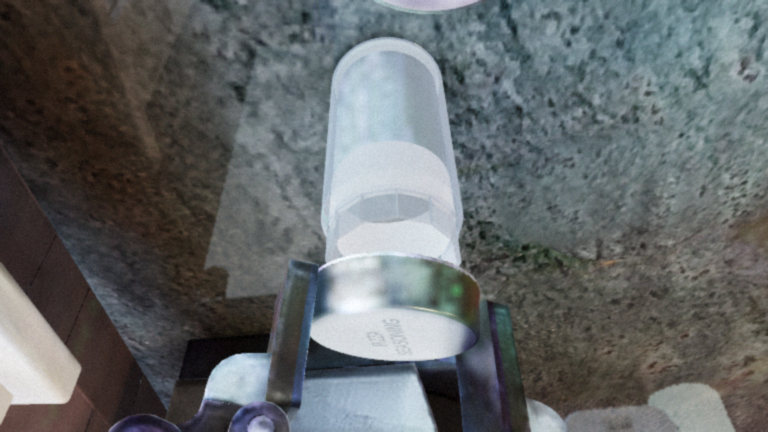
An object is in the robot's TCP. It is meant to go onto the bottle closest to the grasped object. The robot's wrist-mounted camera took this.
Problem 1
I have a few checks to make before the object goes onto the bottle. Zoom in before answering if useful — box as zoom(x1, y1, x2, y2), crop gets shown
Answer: zoom(270, 100, 530, 360)
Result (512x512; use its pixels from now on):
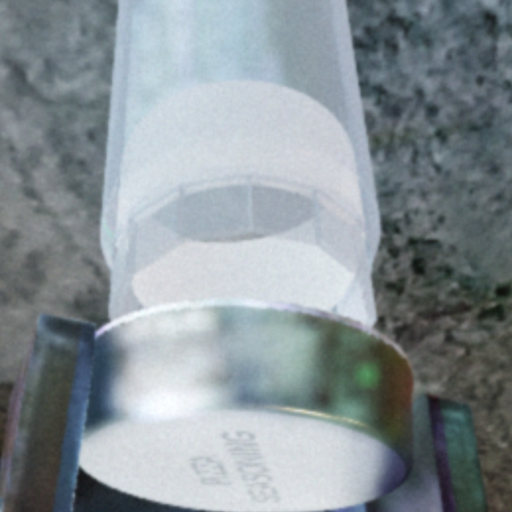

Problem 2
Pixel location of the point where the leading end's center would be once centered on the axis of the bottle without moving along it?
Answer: x=246, y=379

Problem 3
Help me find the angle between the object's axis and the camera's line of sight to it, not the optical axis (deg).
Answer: 67

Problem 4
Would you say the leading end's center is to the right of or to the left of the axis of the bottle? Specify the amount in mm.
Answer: 0.1 mm right

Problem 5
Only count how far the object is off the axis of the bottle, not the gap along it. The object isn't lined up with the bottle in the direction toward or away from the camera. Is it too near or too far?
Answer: Too near

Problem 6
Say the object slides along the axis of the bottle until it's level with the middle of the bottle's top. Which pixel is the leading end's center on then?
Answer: x=243, y=307

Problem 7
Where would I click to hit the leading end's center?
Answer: x=246, y=369

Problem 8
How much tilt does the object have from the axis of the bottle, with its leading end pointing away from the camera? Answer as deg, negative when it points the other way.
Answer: -13

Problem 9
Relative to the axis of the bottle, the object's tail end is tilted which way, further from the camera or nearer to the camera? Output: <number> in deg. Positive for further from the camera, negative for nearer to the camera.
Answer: +13

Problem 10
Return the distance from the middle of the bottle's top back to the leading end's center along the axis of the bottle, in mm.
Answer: 10.9

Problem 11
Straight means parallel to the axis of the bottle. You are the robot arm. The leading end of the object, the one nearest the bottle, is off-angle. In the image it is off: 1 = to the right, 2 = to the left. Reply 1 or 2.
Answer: 1

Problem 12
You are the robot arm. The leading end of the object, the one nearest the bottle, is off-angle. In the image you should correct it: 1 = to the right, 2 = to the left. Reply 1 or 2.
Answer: 2

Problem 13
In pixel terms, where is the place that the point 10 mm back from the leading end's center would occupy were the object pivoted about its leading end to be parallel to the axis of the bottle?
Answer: x=248, y=432

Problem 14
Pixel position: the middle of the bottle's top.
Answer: x=243, y=317
